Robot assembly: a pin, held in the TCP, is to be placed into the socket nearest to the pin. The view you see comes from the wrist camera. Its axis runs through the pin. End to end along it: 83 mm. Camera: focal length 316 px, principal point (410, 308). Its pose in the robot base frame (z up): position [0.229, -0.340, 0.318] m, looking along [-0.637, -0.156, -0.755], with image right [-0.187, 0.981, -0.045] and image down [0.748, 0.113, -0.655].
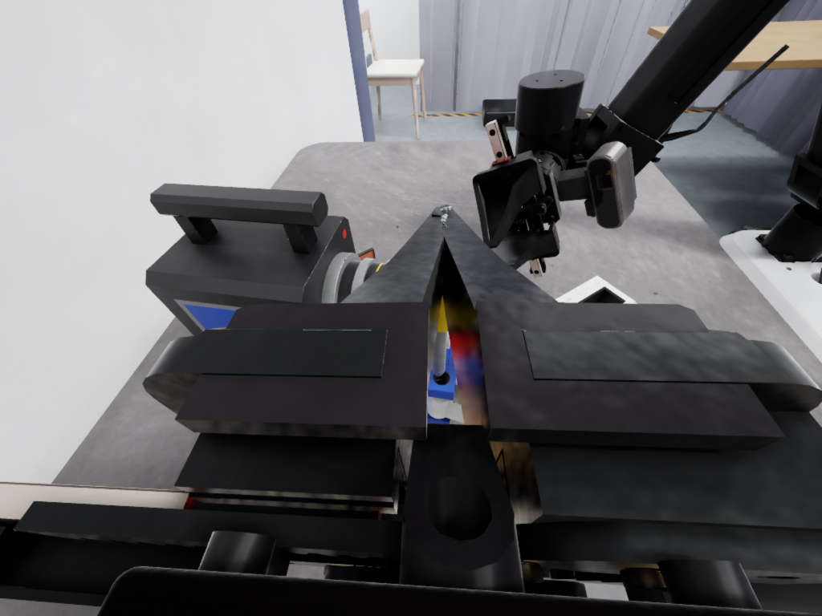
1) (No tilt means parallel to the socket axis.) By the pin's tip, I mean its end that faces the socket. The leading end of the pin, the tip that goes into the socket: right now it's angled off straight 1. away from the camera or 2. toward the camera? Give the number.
1
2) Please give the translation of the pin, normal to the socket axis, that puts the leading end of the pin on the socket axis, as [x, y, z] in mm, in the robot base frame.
[-0.5, 1.8, 0.0]
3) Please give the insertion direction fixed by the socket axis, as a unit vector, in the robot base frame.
[0.00, 0.00, -1.00]
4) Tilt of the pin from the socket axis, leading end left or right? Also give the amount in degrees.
right, 1 deg
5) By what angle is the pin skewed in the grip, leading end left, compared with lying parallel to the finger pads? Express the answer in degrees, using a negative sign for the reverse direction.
0
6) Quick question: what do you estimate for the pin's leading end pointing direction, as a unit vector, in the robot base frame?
[-0.06, 0.00, -1.00]
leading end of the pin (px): (438, 373)
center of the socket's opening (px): (441, 377)
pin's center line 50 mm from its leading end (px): (439, 319)
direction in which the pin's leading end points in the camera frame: [0.06, 0.61, 0.79]
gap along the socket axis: 5.3 mm
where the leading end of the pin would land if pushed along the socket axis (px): (438, 378)
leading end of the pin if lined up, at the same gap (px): (441, 373)
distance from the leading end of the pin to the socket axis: 1.9 mm
